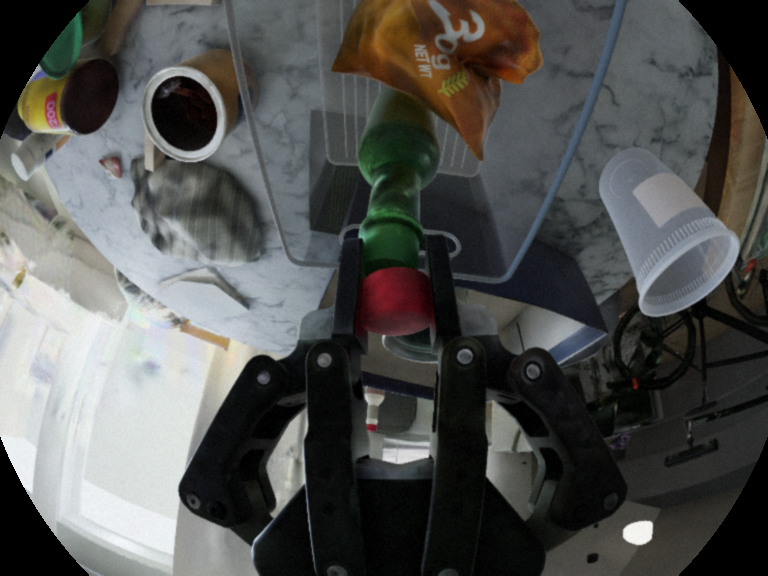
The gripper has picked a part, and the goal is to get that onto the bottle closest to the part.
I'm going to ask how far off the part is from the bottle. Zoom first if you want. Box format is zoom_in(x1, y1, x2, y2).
zoom_in(330, 220, 480, 370)
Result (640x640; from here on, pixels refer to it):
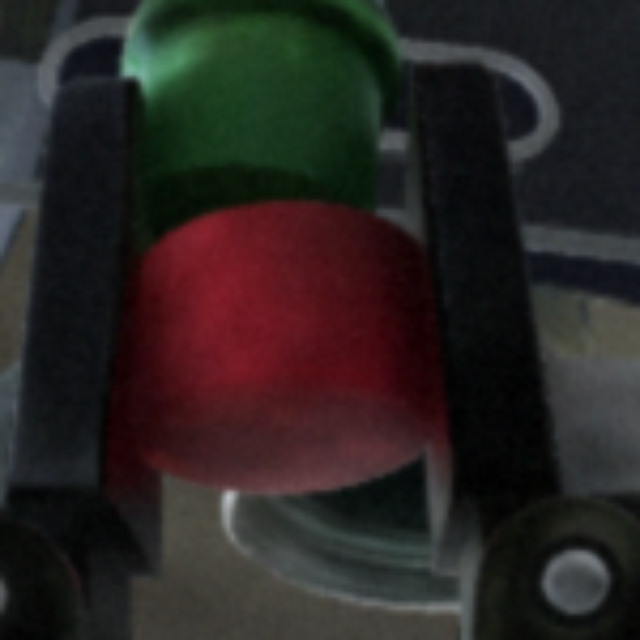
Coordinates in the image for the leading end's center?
x=282, y=283
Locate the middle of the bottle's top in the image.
x=246, y=248
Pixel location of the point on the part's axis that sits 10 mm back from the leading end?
x=286, y=395
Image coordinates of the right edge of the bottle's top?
x=374, y=259
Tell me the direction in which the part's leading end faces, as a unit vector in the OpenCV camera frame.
[-0.01, -0.86, 0.50]
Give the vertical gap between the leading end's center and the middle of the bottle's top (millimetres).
3.4
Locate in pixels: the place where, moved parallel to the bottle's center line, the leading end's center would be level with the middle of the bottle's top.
x=284, y=249
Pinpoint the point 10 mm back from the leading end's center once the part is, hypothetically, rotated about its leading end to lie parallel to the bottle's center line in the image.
x=274, y=390
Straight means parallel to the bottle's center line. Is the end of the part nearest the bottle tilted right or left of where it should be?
left
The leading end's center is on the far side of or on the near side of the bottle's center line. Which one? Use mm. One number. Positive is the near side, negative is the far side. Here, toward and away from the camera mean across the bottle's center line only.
+0.3
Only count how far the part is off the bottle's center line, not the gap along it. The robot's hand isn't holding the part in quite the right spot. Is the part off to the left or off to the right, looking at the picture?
It's off to the right.
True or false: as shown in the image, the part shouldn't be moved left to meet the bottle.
False
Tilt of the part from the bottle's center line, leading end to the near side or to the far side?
Near side
